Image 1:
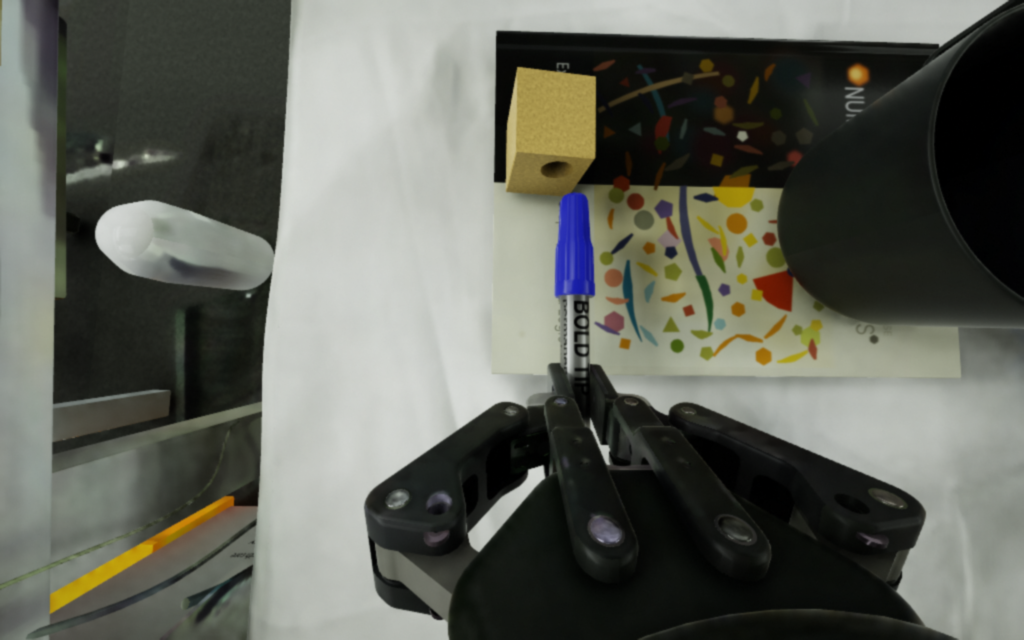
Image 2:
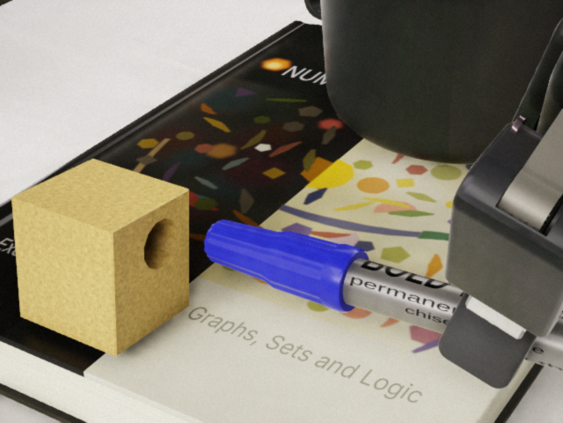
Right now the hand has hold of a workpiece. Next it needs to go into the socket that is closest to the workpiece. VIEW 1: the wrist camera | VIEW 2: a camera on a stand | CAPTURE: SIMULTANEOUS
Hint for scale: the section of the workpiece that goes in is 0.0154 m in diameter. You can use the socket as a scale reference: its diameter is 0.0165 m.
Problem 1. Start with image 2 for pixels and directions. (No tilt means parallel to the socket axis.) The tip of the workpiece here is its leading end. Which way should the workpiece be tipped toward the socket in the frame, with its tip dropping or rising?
rising
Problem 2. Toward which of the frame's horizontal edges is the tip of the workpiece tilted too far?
Toward the bottom edge
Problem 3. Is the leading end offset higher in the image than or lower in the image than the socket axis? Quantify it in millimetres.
6.9 mm higher
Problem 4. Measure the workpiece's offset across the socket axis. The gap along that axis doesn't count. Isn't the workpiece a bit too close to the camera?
No
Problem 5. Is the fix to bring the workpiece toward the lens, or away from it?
Toward the lens, 5.3 mm.
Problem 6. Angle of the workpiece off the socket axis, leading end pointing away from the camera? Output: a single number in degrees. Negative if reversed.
1
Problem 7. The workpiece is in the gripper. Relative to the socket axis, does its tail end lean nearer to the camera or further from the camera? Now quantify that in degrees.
1° nearer
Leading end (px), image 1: (574, 198)
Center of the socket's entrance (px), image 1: (556, 170)
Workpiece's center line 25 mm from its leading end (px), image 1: (574, 246)
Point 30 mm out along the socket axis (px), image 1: (556, 228)
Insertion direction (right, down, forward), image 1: [0.02, -1.00, 0.06]
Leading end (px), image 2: (215, 239)
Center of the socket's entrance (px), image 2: (160, 244)
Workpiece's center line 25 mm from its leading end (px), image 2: (282, 259)
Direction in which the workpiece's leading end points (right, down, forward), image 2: [-0.84, -0.23, 0.49]
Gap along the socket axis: 15.1 mm
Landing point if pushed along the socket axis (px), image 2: (176, 226)
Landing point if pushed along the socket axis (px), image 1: (574, 168)
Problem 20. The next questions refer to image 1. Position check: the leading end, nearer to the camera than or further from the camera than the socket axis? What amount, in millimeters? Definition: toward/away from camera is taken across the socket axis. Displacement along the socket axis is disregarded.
0.5 mm nearer
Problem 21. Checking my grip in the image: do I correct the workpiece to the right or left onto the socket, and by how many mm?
Left, 8.7 mm
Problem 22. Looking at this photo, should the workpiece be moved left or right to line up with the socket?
It should be moved left.
